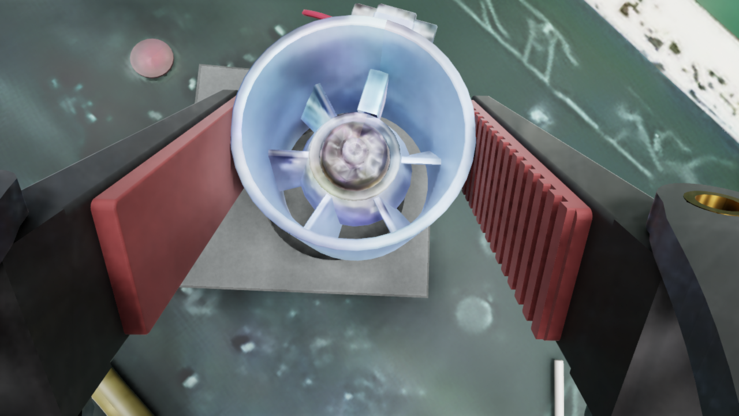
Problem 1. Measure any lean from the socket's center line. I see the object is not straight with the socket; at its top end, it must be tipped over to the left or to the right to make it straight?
It must be tipped to the right.

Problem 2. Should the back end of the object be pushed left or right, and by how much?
Right, 5°

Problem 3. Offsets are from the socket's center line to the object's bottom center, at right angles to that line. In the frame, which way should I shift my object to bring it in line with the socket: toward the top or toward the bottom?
top

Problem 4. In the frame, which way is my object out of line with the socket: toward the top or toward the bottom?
bottom

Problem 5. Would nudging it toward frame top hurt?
No

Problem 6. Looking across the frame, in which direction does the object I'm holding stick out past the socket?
To the right.
